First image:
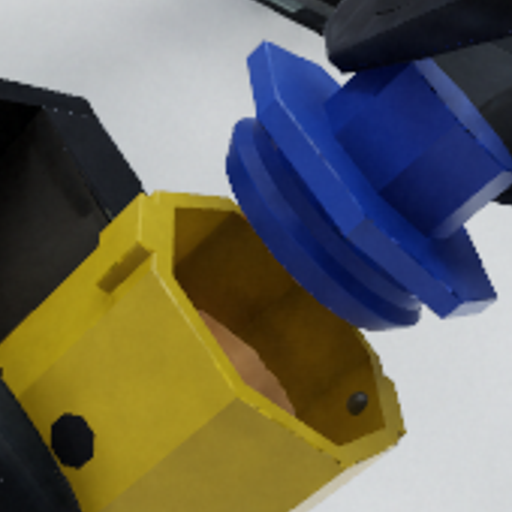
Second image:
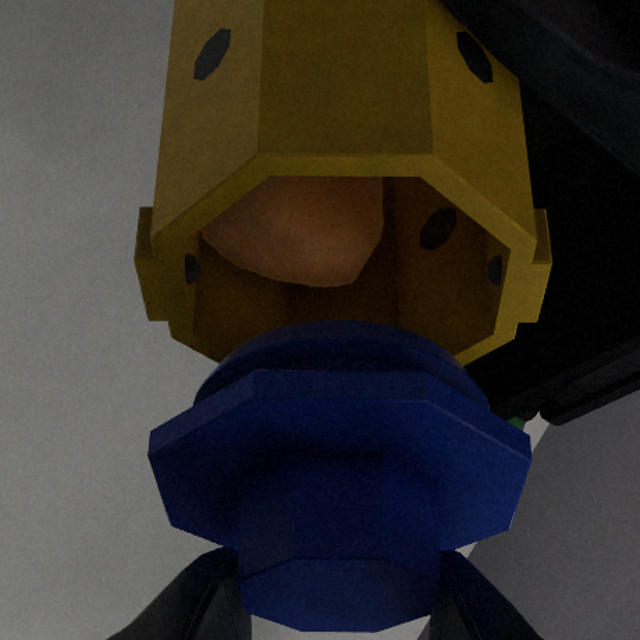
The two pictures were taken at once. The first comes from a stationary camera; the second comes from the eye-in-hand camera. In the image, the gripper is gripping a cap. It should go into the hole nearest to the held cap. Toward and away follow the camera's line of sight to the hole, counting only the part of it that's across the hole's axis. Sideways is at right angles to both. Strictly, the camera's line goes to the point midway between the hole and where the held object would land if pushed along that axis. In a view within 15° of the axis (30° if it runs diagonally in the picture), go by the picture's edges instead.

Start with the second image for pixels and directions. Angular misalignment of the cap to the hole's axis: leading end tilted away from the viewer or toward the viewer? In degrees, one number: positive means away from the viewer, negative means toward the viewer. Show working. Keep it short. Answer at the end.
Leading end at (341, 396)
20 mm back along its center line: (339, 532)
If it were straight, that would be at (342, 529)
The difference has a component of 2.6 px away from the viewer
At about 3.67 px/mm, that's 2.6 / 3.67 = 0.7 mm
Its back end leans asin(0.7 / 20) = 2° that way, so its leading end points toward the viewer
=> -2
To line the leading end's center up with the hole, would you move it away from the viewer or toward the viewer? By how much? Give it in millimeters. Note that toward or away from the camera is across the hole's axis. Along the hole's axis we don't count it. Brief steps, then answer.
The second image: leading end at (341, 396), hole at (343, 293)
The first image: leading end at (310, 239), hole at (282, 320)
Let g be the gap along the axis, d the offset away from the second image's camera, and s the offset to the right in the second image
s ≈ -0.3 mm
In the second image it looks 13.5 mm out along the axis: 0.77 g + 0.64 d = 13.5
In the first image it looks -6.4 mm across the axis (down is positive): -0.52 d - 0.86 s = -6.4
Solving: g = 6.9 mm, d = 12.8 mm
=> toward, 12.8 mm
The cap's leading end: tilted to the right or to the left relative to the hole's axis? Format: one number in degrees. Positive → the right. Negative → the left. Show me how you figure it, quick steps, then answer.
Leading end at (341, 396)
20 mm back along its center line: (339, 532)
If it were straight, that would be at (342, 529)
The difference has a component of 2.6 px to the left
At about 8.0 px/mm, that's 2.6 / 8.0 = 0.3 mm
Its back end leans asin(0.3 / 20) = 1° that way, so its leading end points to the right
=> 1
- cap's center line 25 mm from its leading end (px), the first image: (439, 124)
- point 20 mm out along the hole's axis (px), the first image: (387, 230)
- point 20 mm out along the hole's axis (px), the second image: (344, 426)
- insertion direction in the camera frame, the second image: [-0.01, -0.88, 0.48]
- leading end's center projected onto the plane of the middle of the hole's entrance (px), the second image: (341, 354)
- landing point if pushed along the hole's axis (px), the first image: (277, 268)
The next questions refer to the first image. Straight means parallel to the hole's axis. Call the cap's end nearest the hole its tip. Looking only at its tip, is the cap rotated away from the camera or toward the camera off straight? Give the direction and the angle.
Toward the camera, 2°
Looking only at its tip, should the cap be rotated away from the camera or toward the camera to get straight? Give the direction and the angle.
Away from the camera, 2°
